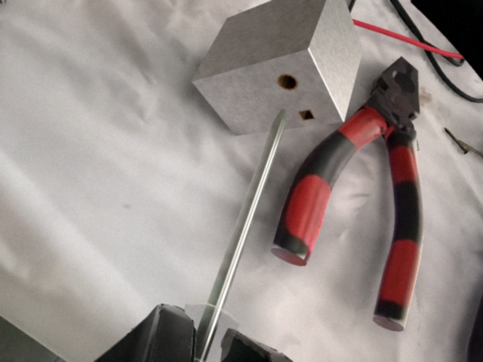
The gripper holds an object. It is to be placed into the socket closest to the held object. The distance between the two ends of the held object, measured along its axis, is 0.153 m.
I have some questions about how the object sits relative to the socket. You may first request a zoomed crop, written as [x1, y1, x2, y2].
[230, 50, 360, 180]
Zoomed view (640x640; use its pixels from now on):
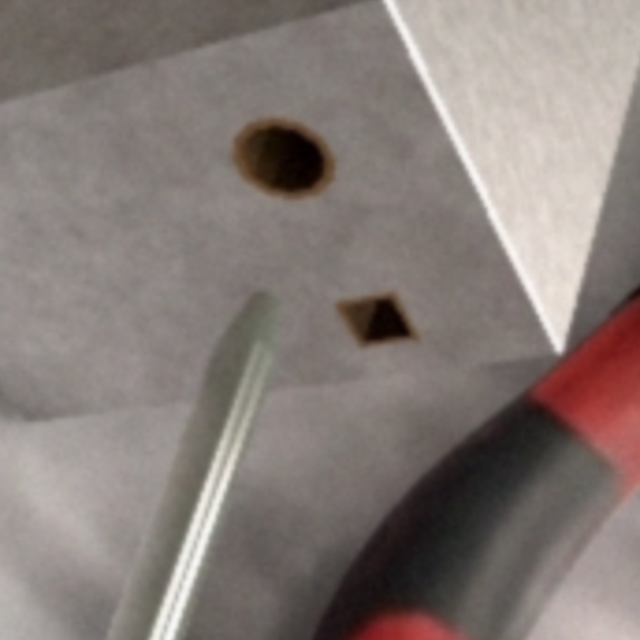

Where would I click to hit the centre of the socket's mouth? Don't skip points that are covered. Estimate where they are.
(283, 159)

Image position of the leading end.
(264, 301)

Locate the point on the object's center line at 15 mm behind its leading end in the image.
(210, 452)

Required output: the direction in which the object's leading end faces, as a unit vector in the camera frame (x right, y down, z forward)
[0.31, -0.83, 0.46]

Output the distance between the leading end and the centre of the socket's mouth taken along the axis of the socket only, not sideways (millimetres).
17.3 mm

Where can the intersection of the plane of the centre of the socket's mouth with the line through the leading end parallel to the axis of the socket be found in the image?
(322, 147)

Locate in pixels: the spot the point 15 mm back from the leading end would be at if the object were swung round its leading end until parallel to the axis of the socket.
(207, 451)

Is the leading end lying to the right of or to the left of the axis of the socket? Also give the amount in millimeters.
right, 2.6 mm

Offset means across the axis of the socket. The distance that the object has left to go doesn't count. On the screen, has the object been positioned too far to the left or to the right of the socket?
It has been positioned too far to the right.

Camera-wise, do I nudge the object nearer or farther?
farther

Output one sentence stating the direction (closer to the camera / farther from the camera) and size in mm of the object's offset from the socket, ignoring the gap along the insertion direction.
The object is 2.8 mm closer to the camera.
